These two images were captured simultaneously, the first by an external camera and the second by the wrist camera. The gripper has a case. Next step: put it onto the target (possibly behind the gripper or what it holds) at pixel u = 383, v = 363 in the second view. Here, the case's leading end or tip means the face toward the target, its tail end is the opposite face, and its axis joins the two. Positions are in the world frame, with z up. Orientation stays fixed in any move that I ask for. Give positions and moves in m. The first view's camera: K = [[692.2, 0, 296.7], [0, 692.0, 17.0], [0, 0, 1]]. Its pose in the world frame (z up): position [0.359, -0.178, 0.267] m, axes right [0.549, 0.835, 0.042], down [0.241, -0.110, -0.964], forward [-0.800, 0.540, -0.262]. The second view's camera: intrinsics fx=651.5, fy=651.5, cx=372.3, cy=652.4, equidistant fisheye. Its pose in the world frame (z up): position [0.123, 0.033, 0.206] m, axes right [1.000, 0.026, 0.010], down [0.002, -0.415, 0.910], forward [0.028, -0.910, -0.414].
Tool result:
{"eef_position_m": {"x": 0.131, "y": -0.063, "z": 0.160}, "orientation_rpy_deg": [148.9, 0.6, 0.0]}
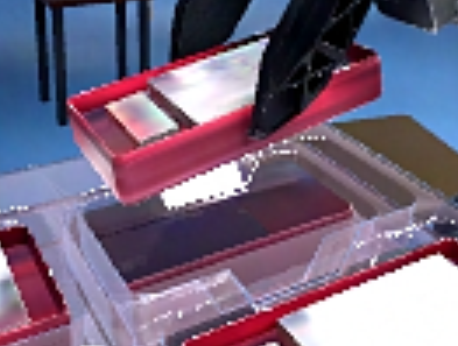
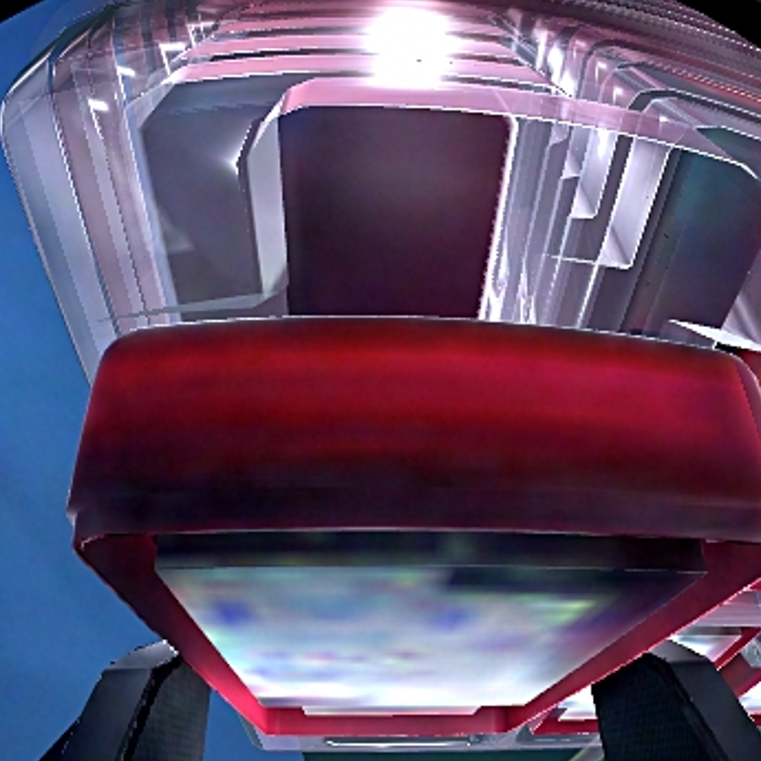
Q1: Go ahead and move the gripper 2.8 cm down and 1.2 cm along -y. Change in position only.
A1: {"x": 0.000, "y": -0.012, "z": -0.028}
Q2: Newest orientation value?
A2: [148.9, 0.6, 0.0]
